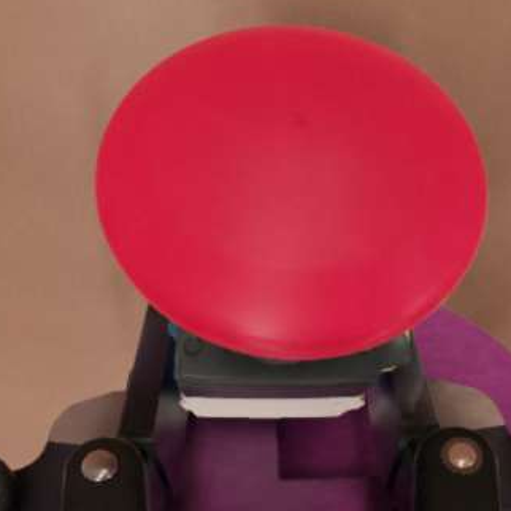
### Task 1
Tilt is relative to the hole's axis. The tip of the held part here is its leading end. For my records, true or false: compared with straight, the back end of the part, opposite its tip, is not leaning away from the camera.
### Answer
True

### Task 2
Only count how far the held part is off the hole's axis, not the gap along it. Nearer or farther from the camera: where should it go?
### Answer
nearer

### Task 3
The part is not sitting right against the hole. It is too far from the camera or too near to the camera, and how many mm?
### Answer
Too far from the camera, by 8 mm.

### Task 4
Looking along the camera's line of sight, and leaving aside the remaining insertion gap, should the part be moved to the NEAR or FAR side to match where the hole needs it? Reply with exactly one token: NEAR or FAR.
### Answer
NEAR

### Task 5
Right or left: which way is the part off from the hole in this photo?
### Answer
It's off to the left.

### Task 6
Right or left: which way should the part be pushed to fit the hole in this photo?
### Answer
It should be pushed to the right.

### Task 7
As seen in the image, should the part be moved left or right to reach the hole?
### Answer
Right

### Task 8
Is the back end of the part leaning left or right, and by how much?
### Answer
Right, 5°
